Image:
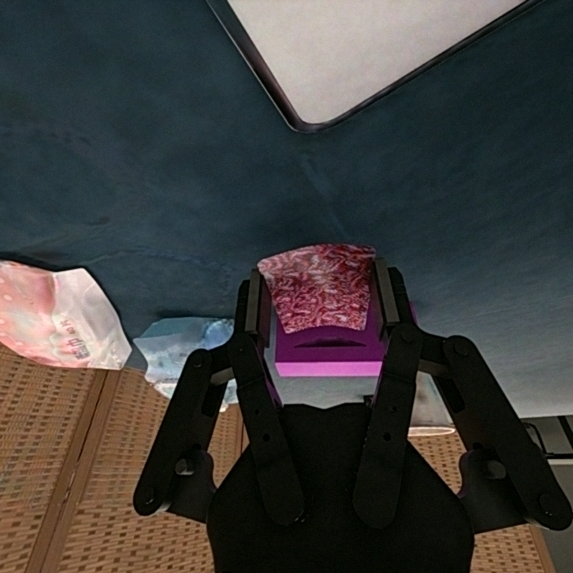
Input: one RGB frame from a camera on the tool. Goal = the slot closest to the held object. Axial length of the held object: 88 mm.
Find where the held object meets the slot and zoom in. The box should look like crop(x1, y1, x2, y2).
crop(230, 210, 380, 360)
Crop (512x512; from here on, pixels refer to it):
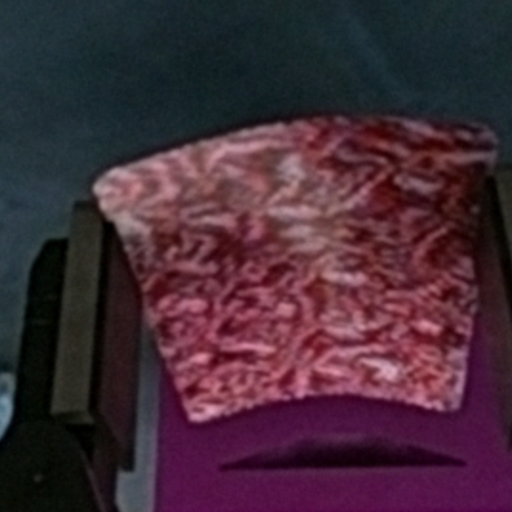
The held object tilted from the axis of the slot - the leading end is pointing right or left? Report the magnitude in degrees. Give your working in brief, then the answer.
Leading end at [322, 405]
50 mm back along its center line: [306, 281]
If it were straight, that would be at [325, 281]
The difference has a component of 19.1 px left
At about 5.96 px/mm, that's 19.1 / 5.96 = 3.2 mm
Its rear end leans asin(3.2 / 50) = 4° that way, so its leading end points right
Answer: 4° right
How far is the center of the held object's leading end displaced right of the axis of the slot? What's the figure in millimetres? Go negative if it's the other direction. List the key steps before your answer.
Leading end at [322, 405], slot at [339, 450]
Gap along the axis ≈ 30.9 mm
Pushed straight in, it lands at [321, 460]
Its miss has a component of 17.5 px left
Scale that way ≈ 4.25 px/mm
Offset = 17.5 / 4.25 = 4.1 mm
Answer: -4.1
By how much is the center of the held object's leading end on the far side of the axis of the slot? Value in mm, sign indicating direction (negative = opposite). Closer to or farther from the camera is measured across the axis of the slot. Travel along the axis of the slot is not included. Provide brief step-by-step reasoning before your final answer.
Leading end at [322, 405], slot at [339, 450]
Gap along the axis ≈ 30.9 mm
Pushed straight in, it lands at [321, 460]
Its miss has a component of 10.5 px towards the camera
Scale that way ≈ 3.98 px/mm
Offset = 10.5 / 3.98 = 2.6 mm
Answer: -2.6
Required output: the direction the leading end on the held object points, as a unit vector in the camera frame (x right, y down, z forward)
[0.16, 0.54, 0.82]
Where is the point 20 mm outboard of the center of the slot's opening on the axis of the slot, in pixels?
[341, 416]
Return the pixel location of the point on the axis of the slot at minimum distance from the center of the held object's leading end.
[342, 395]
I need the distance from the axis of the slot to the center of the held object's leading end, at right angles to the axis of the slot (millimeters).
4.9
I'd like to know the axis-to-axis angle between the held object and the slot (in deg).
4
